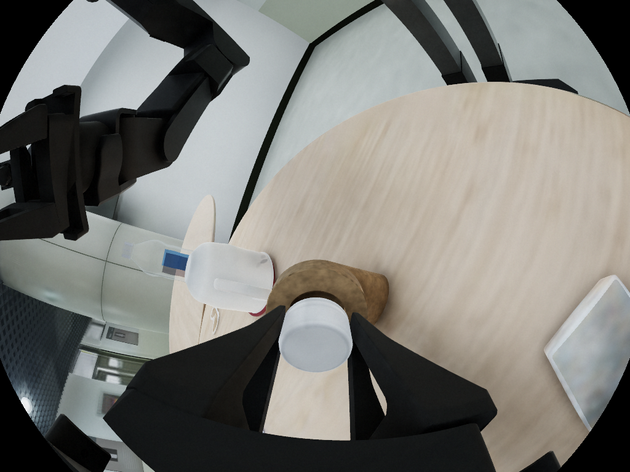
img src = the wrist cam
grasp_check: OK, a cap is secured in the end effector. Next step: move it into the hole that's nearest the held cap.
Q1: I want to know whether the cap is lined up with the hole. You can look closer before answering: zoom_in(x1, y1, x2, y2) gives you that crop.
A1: zoom_in(230, 230, 390, 390)
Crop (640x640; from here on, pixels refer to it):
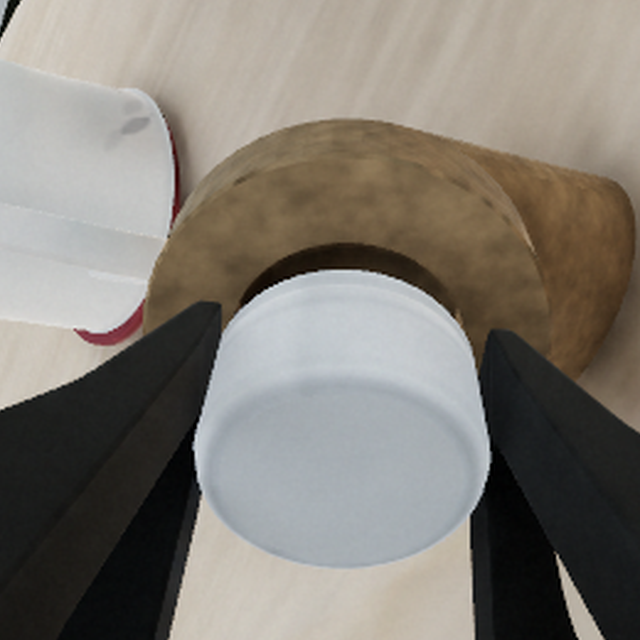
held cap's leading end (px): (344, 367)
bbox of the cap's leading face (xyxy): [221, 263, 468, 456]
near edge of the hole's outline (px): (350, 242)
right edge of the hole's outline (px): (464, 348)
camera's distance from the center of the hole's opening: 14.0 cm
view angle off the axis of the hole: 32°
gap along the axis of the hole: 0.018 m
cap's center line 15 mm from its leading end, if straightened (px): (341, 437)
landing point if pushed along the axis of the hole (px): (346, 300)

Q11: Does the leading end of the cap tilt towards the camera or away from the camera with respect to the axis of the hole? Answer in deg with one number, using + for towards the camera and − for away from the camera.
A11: 4

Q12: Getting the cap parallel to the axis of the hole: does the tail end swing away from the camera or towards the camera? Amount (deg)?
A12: 4° towards

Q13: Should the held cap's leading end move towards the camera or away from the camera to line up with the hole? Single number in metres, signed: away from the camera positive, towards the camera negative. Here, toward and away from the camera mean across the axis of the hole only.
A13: 0.008
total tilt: 4°
